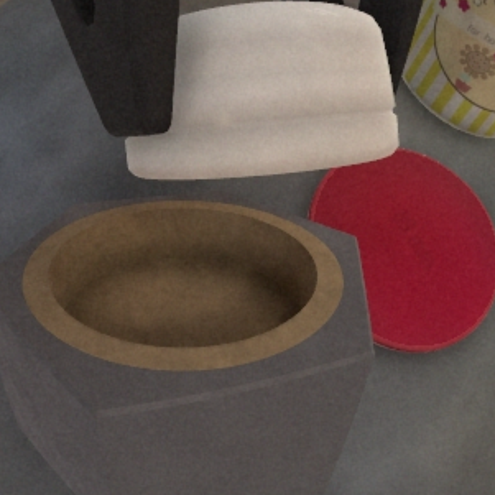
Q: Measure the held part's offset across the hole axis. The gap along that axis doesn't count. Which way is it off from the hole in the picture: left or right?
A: Right

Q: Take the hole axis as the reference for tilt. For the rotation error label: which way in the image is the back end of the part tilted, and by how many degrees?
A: Left, 8.0°

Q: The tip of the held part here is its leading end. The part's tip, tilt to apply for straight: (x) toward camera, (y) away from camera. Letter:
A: y

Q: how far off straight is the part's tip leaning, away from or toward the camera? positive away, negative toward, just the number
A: -11.3°

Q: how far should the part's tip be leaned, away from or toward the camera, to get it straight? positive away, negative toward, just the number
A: +11.3°
